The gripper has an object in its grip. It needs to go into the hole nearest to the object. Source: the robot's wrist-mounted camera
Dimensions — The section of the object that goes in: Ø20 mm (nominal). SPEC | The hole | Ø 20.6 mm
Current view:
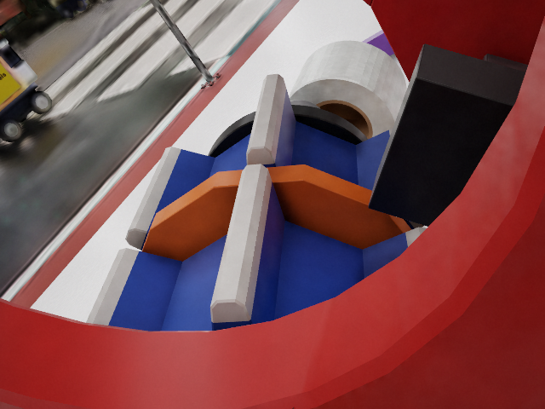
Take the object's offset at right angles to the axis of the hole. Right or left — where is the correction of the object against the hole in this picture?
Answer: Right
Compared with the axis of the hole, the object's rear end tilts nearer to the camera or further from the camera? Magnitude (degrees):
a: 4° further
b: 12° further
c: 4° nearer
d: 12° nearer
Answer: d
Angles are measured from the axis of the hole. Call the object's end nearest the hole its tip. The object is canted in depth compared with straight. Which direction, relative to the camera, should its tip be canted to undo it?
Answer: Toward the camera
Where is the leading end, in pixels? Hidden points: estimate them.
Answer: (299, 123)
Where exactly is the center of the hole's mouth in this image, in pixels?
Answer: (337, 129)
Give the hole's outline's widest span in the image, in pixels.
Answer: 62 px
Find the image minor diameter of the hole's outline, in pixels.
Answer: 50 px
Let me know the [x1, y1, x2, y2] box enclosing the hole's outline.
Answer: [307, 103, 368, 155]
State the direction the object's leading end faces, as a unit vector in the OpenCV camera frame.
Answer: [0.08, -0.55, 0.83]
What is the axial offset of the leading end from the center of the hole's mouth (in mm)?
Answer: 3.9 mm
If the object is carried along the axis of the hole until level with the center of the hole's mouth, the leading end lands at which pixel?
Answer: (302, 117)
